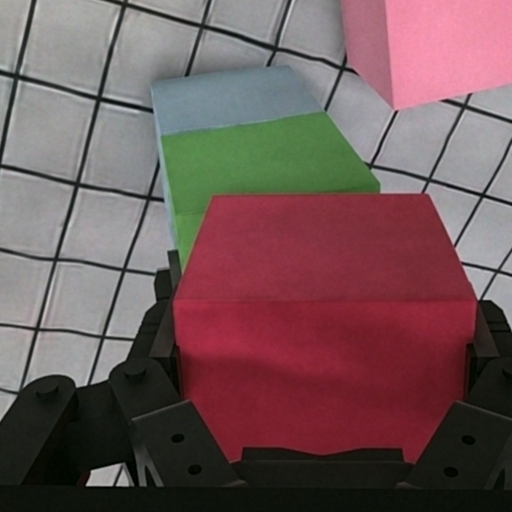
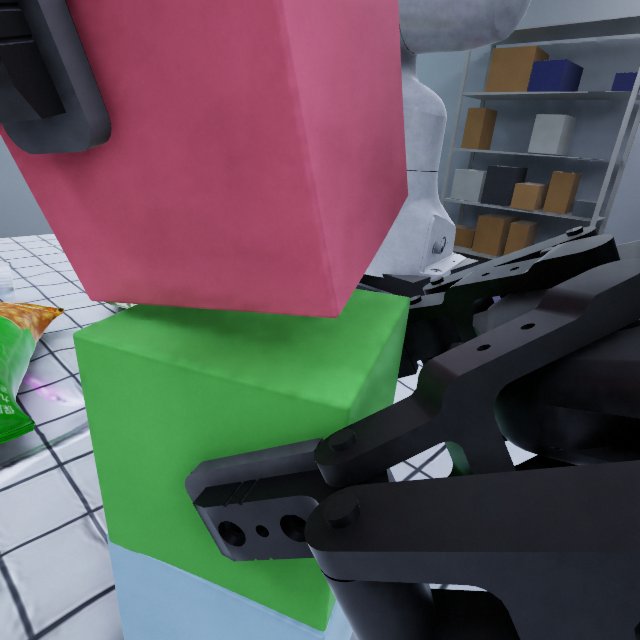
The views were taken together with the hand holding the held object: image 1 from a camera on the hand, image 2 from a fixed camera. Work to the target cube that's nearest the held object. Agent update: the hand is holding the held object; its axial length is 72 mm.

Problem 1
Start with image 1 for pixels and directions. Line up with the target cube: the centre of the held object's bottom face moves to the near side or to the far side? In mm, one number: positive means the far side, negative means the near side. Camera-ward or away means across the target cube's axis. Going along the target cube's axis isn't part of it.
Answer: 3
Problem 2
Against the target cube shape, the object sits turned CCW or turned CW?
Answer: CW
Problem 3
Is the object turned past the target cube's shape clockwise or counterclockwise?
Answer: clockwise
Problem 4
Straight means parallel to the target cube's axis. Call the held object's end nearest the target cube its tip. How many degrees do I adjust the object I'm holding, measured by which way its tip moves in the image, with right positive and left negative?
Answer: -12°
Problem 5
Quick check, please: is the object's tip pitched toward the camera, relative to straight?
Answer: No
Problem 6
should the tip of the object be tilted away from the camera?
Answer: no
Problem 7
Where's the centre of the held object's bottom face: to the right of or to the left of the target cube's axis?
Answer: right
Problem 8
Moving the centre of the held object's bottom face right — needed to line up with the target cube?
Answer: no
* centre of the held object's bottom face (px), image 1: [320, 290]
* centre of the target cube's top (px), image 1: [285, 281]
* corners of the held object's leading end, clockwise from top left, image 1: [211, 193], [429, 191], [421, 379], [223, 378]
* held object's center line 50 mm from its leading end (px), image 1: [321, 375]
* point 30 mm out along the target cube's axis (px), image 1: [306, 334]
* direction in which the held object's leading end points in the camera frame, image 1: [0.05, -0.34, 0.94]
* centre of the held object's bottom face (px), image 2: [265, 244]
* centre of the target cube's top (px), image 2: [270, 310]
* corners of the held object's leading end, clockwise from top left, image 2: [90, 302], [229, 205], [411, 196], [337, 322]
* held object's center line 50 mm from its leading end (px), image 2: [212, 44]
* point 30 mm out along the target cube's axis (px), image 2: [272, 202]
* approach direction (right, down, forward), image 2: [-0.07, 0.92, 0.39]
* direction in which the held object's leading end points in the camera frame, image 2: [0.18, 0.82, 0.54]
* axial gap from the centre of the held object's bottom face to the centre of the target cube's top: 16 mm
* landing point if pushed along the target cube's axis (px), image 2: [264, 297]
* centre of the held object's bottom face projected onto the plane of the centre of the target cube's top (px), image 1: [308, 263]
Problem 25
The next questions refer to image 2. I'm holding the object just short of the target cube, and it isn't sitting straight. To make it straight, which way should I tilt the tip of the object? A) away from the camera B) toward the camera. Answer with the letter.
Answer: B
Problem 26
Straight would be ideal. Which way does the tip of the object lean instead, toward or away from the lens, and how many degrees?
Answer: Away from the lens, 9°
